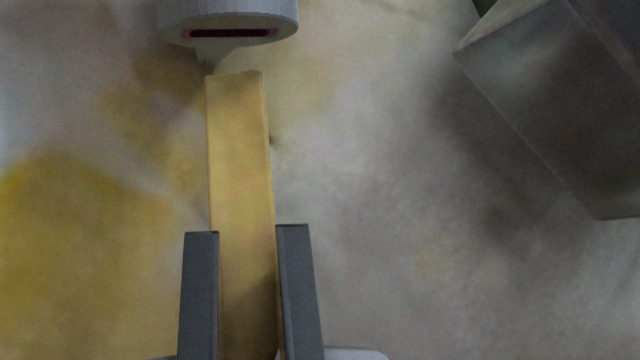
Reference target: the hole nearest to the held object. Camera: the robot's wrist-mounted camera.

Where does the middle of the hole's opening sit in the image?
(230, 33)

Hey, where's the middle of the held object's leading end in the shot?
(233, 73)

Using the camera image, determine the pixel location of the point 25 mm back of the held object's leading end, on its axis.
(240, 177)

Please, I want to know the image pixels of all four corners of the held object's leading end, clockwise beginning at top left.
(202, 73), (261, 67), (263, 73), (205, 79)

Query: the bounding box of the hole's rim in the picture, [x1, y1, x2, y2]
[187, 29, 272, 37]

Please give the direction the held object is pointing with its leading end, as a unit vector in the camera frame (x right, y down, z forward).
[-0.09, -0.95, 0.29]

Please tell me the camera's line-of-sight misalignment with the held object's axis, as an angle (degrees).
65

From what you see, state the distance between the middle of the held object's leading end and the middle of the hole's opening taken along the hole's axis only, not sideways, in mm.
8.5

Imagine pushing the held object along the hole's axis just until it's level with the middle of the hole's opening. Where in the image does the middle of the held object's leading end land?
(230, 36)

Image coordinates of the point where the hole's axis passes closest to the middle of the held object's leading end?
(232, 70)

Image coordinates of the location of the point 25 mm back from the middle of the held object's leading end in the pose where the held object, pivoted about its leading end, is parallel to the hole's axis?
(241, 182)

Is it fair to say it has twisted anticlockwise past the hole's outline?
Yes

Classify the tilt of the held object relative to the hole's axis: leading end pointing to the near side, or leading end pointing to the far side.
Far side

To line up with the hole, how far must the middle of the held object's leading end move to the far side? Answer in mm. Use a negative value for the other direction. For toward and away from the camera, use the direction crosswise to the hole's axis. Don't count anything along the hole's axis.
-3.3

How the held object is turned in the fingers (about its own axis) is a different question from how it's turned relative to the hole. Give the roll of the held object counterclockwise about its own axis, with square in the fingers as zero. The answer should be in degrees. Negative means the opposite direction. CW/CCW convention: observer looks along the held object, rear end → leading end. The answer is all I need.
6

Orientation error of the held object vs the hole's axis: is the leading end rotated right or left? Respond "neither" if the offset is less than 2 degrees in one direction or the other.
neither
